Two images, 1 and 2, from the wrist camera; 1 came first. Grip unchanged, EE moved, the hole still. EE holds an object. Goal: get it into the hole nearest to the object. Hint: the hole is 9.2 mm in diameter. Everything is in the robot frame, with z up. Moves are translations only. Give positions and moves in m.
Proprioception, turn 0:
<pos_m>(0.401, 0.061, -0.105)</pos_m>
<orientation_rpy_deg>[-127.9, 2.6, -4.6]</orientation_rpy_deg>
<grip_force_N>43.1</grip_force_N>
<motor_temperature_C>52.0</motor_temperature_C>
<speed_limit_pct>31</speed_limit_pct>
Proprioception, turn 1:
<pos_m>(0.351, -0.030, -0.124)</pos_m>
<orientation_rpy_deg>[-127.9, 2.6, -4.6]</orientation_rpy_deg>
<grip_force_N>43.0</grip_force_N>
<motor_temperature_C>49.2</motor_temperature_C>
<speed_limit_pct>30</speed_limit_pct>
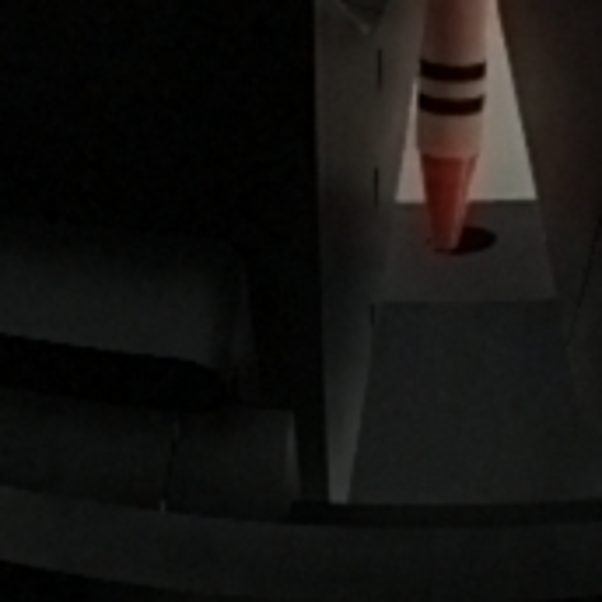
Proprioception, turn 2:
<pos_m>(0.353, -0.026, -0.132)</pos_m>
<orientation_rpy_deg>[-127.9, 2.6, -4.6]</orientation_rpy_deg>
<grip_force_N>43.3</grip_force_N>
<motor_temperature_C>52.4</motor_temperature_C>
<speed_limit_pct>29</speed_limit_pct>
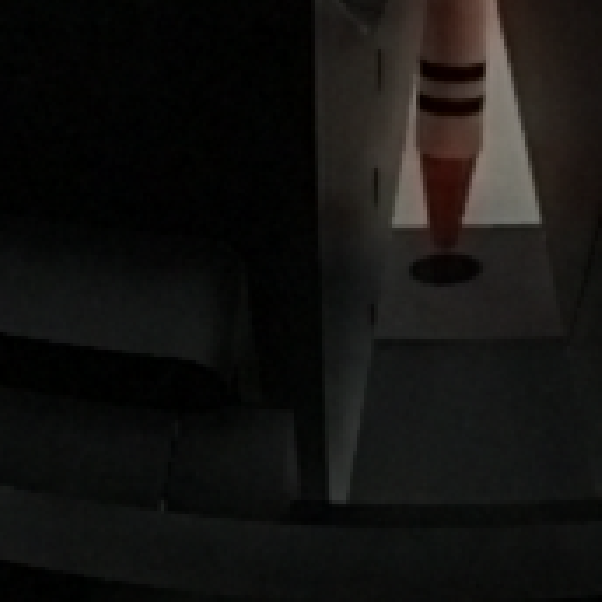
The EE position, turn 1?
(0.351, -0.030, -0.124)

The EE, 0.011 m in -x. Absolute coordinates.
(0.342, -0.026, -0.132)
